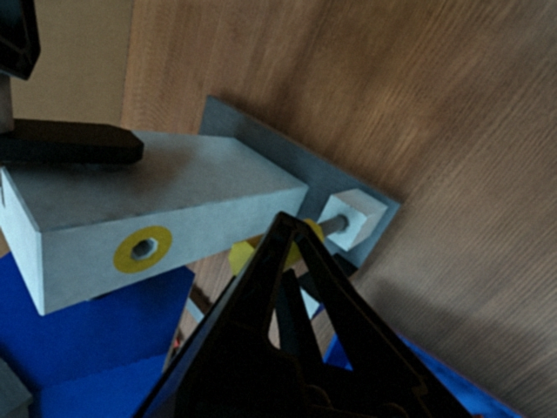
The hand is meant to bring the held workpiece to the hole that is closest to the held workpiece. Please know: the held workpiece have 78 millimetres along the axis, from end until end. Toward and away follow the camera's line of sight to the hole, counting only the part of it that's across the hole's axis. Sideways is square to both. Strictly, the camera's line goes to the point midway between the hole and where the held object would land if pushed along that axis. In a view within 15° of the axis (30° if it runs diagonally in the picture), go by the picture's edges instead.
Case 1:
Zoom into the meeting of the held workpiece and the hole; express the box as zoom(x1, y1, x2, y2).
zoom(270, 160, 370, 260)
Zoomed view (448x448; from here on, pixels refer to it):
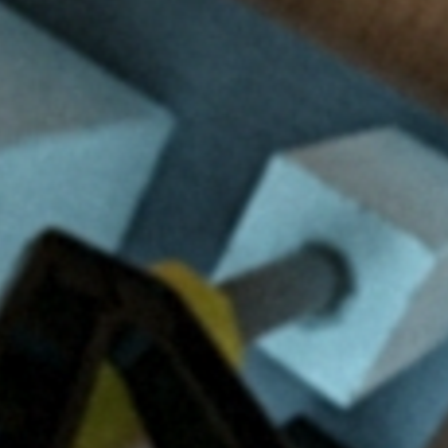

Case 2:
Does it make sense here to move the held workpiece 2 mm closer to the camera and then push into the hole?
No. That move goes the wrong way. Shift the held workpiece 2 mm farther from the camera. Then guide it straight in.
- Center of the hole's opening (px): [310, 280]
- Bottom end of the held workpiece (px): [319, 274]
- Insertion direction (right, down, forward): [0.60, -0.15, 0.78]
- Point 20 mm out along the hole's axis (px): [236, 314]
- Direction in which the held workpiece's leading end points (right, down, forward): [0.61, -0.15, 0.78]
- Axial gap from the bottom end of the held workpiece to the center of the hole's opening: 0 mm
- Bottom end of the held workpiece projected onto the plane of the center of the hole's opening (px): [320, 274]
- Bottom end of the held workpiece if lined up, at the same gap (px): [309, 281]
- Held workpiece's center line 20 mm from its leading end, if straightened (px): [246, 307]
